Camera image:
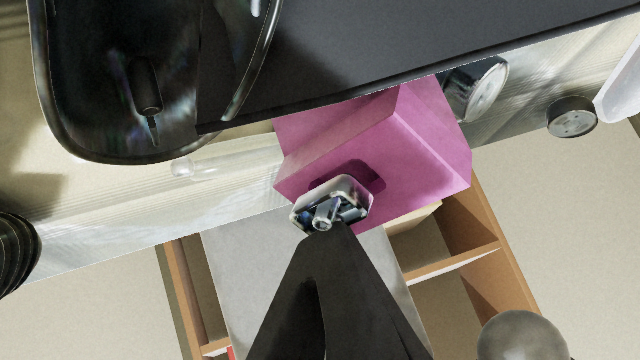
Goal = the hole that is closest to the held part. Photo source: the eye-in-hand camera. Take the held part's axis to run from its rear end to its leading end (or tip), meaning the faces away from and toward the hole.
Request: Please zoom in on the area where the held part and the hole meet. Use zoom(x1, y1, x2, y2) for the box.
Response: zoom(240, 100, 410, 270)
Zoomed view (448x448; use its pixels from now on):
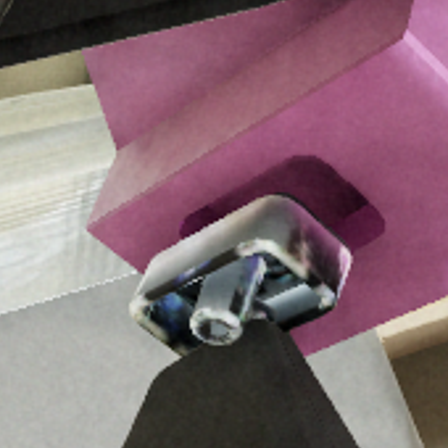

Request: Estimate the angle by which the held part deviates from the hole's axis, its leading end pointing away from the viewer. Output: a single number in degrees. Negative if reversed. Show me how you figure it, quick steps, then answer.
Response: If it were straight, the held part would be seen about 50° from end-on
It's seen about 51° from end-on
Its rear end leans 51 - 50 = 1° away from the viewer, so its leading end points toward the viewer
Final answer: -1

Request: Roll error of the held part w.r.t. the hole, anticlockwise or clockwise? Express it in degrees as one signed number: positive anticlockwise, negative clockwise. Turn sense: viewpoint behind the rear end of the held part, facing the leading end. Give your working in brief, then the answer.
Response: Across its leading end, its midline runs from (205, 219) to (289, 288)
Matched to the hole, that would run from (205, 219) to (290, 287)
So it's rolled about 1° clockwise
Final answer: -1

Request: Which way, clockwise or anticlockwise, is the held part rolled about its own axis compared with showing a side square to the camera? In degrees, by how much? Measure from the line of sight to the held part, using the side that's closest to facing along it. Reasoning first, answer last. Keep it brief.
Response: Across its leading end, its midline runs from (205, 219) to (289, 288)
Square to the camera, that would run from (190, 238) to (306, 270)
So it's rolled about 35° clockwise
Final answer: clockwise, 35 deg

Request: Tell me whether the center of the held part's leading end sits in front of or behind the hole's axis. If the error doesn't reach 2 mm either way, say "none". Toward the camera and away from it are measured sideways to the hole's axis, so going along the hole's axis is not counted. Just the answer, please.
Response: in front
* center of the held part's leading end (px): (248, 254)
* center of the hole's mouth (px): (280, 228)
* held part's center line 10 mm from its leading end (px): (225, 340)
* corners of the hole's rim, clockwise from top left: (166, 227), (308, 146), (402, 229), (255, 300)
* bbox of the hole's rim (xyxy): [166, 146, 402, 300]
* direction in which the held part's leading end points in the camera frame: [0.22, -0.73, 0.65]

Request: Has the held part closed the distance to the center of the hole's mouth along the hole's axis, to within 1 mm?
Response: no
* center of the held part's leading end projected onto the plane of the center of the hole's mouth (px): (263, 205)
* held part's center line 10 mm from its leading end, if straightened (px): (222, 338)
